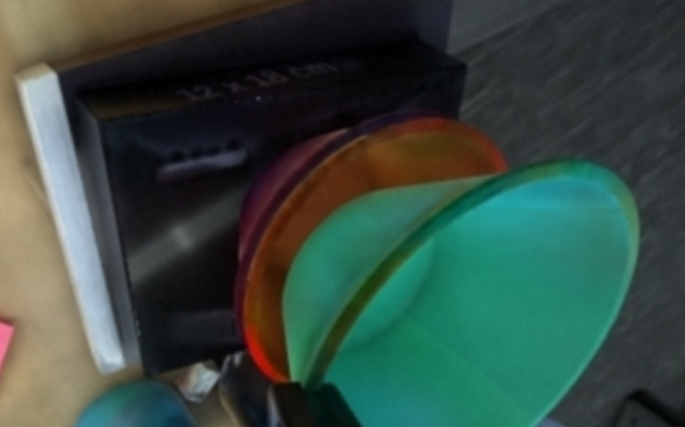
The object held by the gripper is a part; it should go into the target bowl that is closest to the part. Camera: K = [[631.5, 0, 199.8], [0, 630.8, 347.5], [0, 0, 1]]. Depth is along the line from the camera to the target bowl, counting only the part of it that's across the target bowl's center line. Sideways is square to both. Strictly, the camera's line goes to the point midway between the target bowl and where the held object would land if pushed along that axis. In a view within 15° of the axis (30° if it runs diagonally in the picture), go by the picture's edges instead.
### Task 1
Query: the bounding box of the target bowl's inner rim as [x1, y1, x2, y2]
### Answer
[256, 132, 502, 387]
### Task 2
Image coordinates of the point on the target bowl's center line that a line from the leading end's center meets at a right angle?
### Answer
(404, 292)
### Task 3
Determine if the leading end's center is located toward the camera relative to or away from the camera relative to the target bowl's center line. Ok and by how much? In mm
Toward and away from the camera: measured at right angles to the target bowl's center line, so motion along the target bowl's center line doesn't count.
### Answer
toward, 26.2 mm
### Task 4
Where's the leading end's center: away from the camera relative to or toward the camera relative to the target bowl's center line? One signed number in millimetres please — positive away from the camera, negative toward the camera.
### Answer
-26.2
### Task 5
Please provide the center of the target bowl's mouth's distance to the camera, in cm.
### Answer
25.9 cm
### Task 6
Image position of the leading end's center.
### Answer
(357, 274)
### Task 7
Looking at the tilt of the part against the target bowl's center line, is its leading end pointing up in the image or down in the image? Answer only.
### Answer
down
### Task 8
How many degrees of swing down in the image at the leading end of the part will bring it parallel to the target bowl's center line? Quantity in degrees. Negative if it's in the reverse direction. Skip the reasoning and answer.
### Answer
-2.5
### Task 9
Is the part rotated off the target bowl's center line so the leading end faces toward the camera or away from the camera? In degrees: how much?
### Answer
toward, 0.9 degrees
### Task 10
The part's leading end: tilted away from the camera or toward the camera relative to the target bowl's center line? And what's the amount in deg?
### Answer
toward, 0.9 degrees
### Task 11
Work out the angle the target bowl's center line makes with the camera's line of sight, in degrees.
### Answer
50.0 degrees
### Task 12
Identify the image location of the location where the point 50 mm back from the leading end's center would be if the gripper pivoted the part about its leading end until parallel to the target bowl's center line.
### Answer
(453, 357)
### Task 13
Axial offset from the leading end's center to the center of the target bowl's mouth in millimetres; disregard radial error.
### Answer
12.6 mm
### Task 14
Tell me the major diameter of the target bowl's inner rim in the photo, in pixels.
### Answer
301 px
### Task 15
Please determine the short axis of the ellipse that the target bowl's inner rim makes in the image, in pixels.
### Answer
188 px
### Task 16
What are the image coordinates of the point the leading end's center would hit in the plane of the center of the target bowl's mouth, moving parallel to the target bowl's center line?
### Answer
(338, 257)
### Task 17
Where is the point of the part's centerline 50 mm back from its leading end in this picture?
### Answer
(459, 352)
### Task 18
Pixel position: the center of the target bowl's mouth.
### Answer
(384, 275)
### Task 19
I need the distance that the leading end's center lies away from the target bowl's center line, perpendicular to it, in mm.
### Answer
26.8 mm
